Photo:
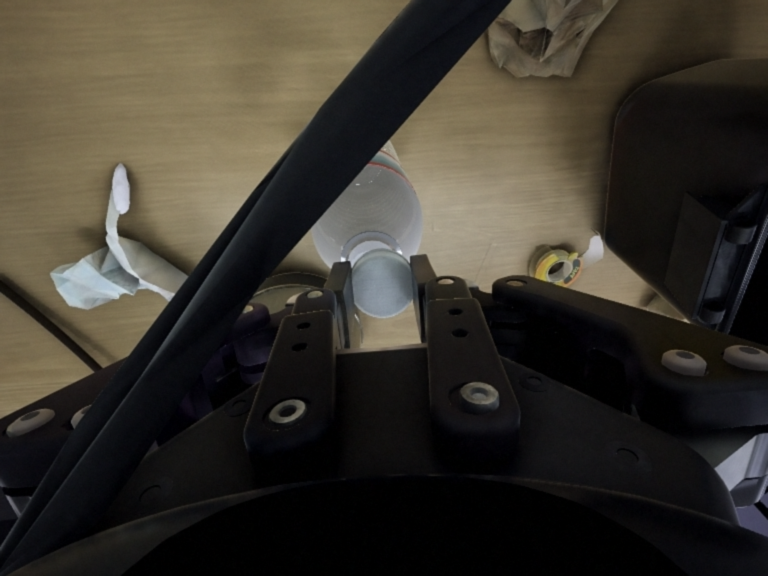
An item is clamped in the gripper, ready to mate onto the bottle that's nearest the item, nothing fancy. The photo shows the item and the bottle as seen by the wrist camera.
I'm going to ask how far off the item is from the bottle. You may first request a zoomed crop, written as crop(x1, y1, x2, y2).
crop(330, 240, 430, 340)
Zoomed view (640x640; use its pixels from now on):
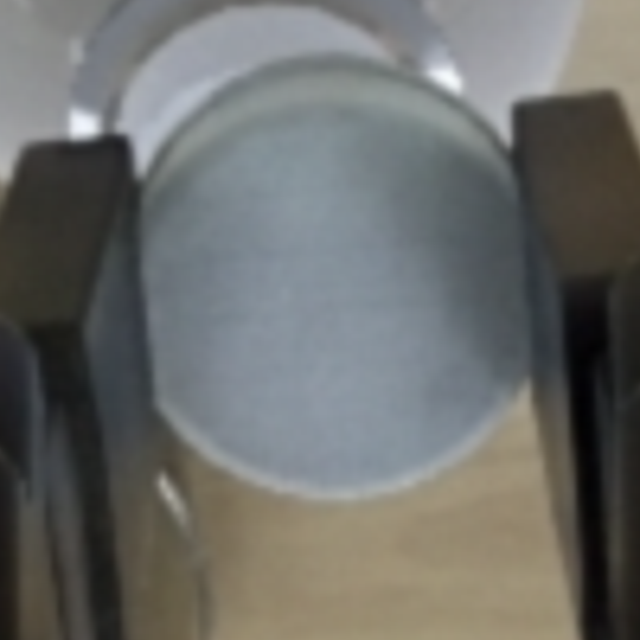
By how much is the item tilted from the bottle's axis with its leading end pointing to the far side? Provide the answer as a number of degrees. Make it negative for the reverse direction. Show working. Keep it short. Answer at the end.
Leading end at (333,253)
10 mm back along its center line: (335,303)
If it were straight, that would be at (347,338)
The difference has a component of 33.2 px to the near side
At about 12.73 px/mm, that's 33.2 / 12.73 = 2.6 mm
Its rear end leans asin(2.6 / 10) = 15° that way, so its leading end points to the far side
Final answer: +15
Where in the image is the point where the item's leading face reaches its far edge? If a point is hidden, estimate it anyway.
(357,442)
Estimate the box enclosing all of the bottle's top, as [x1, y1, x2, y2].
[119, 66, 432, 334]
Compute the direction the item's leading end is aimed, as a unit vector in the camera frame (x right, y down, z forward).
[-0.02, -0.34, 0.94]
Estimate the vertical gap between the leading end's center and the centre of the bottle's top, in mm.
5.3 mm
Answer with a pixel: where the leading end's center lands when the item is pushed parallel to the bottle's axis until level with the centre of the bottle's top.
(326,212)
